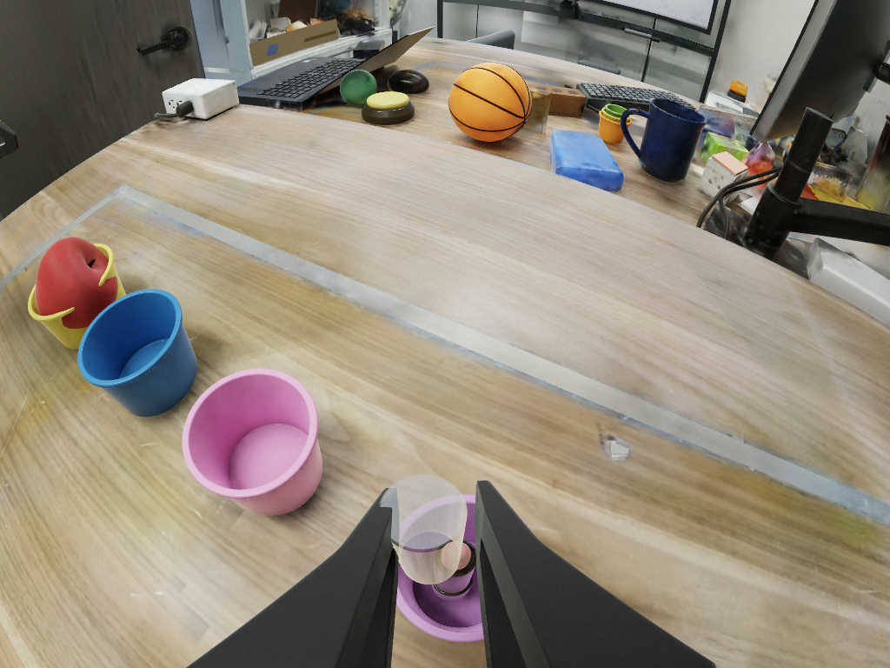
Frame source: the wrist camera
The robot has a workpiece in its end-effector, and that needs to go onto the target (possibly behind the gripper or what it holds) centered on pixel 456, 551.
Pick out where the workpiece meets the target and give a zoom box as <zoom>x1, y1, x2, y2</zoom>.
<zoom>360, 500, 480, 620</zoom>
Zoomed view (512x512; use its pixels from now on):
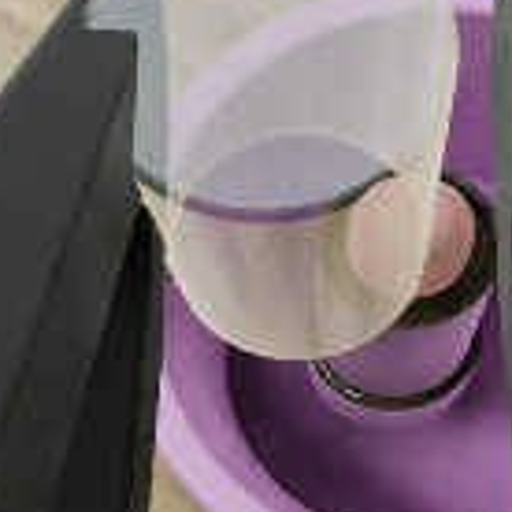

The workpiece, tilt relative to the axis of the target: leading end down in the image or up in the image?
up

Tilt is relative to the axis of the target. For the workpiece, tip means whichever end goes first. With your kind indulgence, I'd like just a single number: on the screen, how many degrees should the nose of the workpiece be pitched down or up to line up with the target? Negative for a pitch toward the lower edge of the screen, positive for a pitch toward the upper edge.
-2°

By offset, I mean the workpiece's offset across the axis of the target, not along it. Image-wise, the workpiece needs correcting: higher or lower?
Higher

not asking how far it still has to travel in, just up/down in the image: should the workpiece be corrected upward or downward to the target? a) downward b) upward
b

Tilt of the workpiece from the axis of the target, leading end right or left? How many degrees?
1° right

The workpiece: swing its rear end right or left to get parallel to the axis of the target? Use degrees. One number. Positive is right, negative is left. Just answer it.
+1
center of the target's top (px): (413, 218)
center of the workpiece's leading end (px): (299, 246)
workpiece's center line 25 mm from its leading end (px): (293, 181)
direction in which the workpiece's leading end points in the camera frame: [-0.02, 0.63, 0.78]
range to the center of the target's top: 16.1 cm

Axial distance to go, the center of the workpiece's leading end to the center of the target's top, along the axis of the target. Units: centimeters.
Can't tell exactly when looking along the axis: about 0.00 to 0.50 cm. A look from the side would help.
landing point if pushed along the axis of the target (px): (299, 249)
